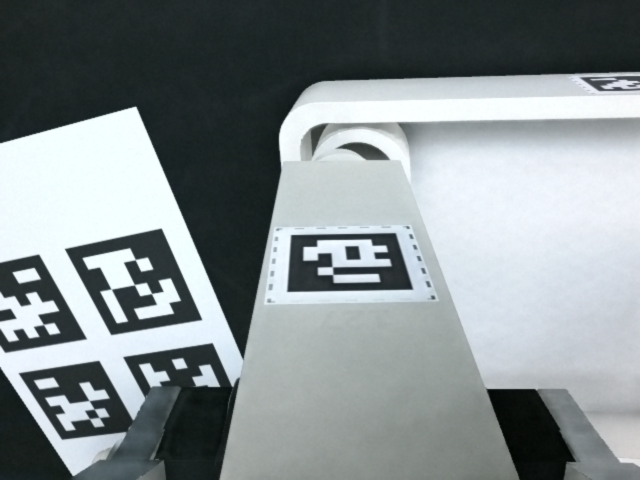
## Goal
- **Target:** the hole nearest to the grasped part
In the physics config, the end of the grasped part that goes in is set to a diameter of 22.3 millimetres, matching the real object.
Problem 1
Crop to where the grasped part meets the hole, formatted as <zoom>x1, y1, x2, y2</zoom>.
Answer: <zoom>150, 50, 420, 320</zoom>
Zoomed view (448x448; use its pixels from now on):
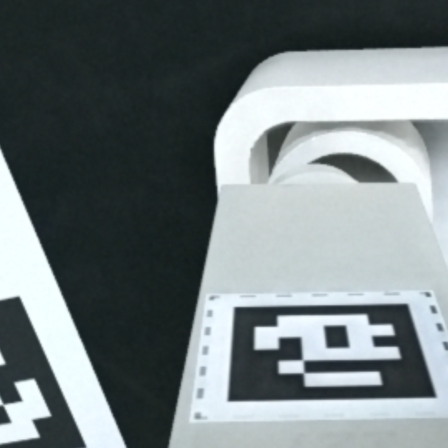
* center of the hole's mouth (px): [344, 214]
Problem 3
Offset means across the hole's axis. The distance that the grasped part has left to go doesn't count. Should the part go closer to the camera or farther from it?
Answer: Farther
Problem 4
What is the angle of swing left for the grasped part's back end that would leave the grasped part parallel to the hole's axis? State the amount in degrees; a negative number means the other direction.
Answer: +6
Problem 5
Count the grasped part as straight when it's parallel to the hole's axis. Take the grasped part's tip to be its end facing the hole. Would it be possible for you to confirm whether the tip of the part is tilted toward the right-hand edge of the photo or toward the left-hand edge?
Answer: It is tilted toward the left-hand edge.
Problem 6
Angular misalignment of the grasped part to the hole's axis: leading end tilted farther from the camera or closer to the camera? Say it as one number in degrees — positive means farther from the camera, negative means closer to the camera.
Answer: +2
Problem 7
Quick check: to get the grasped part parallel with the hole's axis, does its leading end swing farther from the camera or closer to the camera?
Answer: closer
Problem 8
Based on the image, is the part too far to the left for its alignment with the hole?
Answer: Yes
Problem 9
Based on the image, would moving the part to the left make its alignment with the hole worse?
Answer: Yes
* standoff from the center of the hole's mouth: 6.1 mm
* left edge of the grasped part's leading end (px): [260, 205]
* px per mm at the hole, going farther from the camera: 4.9
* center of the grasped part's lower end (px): [313, 213]
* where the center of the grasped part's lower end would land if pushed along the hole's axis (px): [316, 202]
